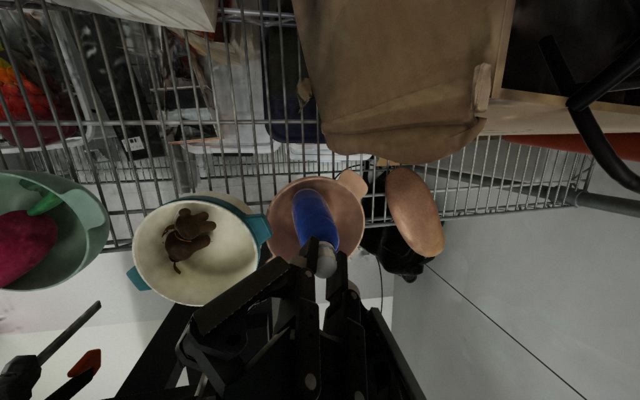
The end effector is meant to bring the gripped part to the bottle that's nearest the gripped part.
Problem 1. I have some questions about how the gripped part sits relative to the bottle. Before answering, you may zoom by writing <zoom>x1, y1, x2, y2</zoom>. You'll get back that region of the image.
<zoom>280, 210, 380, 310</zoom>
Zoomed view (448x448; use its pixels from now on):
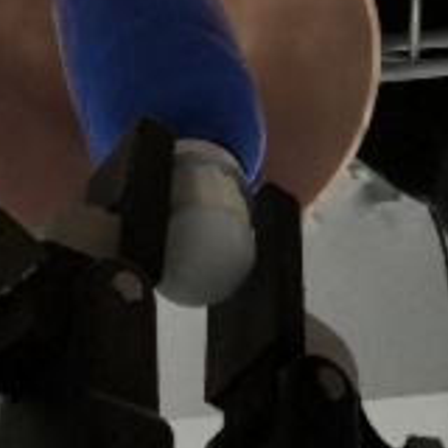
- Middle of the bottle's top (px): [200, 180]
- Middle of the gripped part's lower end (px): [185, 197]
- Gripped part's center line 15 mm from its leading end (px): [195, 232]
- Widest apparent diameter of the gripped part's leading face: 126 px
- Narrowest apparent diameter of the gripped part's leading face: 115 px
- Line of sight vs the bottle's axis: 30 degrees
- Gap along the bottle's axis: 4.5 mm
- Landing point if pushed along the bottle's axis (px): [181, 186]
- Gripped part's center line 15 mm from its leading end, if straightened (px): [201, 238]
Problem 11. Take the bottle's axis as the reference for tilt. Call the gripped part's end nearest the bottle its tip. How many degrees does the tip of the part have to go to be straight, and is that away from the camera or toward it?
6°, toward the camera
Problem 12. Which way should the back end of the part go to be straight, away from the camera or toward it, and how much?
Away from the camera, 6 degrees.
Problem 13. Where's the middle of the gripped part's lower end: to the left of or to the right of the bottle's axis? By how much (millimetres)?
Left, 3.9 mm
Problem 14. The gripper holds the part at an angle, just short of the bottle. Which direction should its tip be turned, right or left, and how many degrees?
Left, 2 degrees
